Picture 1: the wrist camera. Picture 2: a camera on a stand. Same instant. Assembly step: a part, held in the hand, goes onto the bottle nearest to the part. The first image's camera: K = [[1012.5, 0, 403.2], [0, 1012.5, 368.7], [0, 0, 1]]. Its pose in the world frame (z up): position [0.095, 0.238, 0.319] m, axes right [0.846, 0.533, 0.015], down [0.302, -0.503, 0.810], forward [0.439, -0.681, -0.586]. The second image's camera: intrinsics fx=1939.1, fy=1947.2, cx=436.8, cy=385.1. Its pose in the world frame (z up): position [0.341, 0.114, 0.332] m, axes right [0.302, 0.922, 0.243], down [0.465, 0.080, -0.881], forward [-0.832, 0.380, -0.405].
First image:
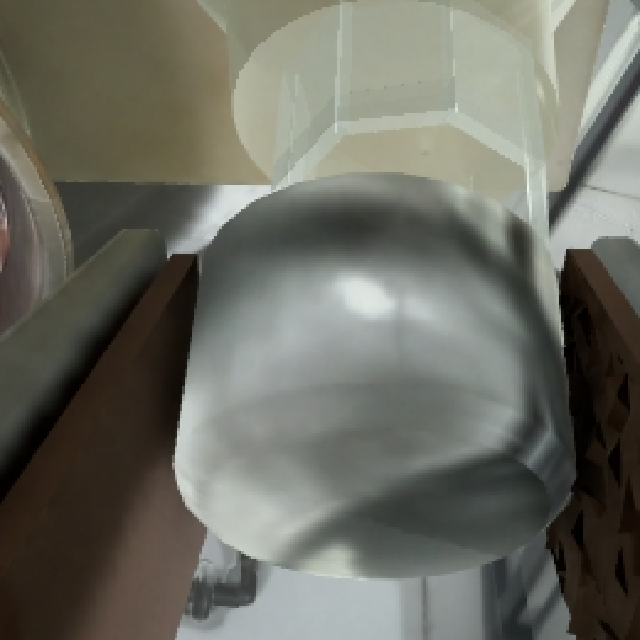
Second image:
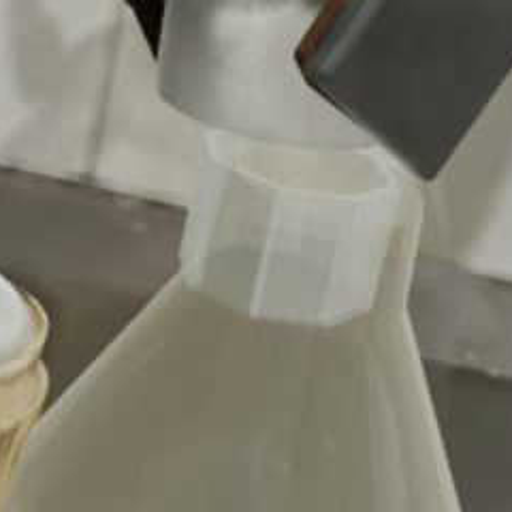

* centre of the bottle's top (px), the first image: (414, 220)
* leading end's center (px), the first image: (378, 297)
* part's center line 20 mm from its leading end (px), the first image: (374, 514)
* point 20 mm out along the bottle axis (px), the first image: (420, 414)
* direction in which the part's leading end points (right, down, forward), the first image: [0.00, -0.84, 0.55]
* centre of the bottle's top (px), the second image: (302, 159)
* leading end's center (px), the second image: (280, 101)
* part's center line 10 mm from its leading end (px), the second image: (294, 20)
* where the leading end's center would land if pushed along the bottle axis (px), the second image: (268, 151)
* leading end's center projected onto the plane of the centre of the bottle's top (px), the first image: (378, 242)
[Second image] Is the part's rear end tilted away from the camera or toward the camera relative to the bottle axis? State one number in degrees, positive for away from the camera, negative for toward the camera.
-1
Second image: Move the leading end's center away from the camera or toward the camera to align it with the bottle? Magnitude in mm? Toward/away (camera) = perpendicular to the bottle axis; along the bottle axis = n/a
away, 0.1 mm
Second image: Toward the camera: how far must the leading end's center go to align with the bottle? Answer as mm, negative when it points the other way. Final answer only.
-0.1
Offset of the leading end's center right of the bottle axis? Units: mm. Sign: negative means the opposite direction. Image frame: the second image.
-4.1
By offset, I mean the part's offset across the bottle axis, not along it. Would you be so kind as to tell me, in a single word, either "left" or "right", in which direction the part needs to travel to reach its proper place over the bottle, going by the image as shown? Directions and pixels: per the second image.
right
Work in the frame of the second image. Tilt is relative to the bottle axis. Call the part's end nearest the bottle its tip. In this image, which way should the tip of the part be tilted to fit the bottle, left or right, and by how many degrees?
Left, 3 degrees
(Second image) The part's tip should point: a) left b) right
a
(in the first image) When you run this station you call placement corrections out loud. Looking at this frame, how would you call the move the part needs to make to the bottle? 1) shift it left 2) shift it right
2
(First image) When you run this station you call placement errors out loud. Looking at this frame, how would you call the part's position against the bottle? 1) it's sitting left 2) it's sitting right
1
